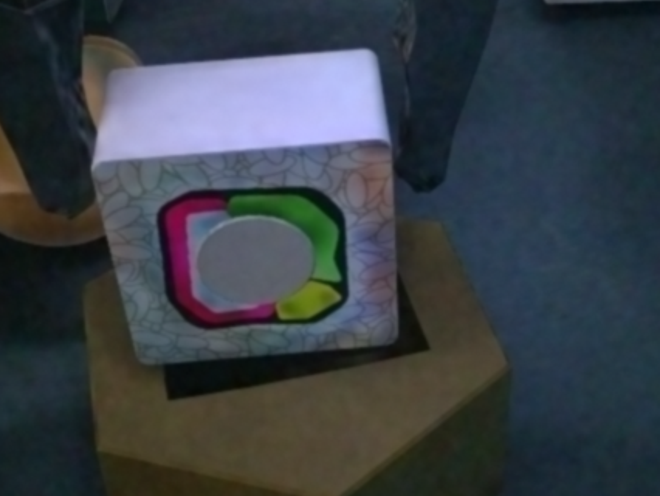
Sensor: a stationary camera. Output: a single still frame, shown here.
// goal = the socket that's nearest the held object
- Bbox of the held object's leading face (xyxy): [138, 245, 398, 366]
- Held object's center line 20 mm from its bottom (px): x=253, y=199
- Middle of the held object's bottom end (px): x=267, y=303
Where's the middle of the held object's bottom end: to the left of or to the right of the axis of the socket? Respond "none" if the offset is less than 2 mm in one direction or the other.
Left
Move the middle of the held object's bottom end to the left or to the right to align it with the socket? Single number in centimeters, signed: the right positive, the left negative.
0.25
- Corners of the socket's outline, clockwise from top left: x=150, y=294, x=390, y=251, x=431, y=351, x=167, y=403
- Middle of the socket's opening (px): x=286, y=322
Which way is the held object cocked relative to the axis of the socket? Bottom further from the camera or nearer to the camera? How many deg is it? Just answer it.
2 deg further
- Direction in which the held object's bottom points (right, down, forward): [0.06, 0.76, 0.65]
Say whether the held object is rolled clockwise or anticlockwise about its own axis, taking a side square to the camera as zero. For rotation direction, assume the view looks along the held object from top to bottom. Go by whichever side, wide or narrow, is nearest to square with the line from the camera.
Clockwise
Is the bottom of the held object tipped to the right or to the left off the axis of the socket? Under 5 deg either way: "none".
none
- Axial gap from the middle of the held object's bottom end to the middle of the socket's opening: 0.43 cm
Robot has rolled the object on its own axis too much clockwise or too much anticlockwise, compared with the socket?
clockwise
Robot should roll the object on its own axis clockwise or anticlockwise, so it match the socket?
anticlockwise
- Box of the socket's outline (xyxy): [150, 251, 431, 403]
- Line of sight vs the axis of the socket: 46 deg
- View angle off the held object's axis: 46 deg
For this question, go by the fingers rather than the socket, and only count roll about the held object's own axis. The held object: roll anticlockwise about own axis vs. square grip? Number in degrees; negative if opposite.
1
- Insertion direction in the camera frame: [0.03, 0.78, 0.62]
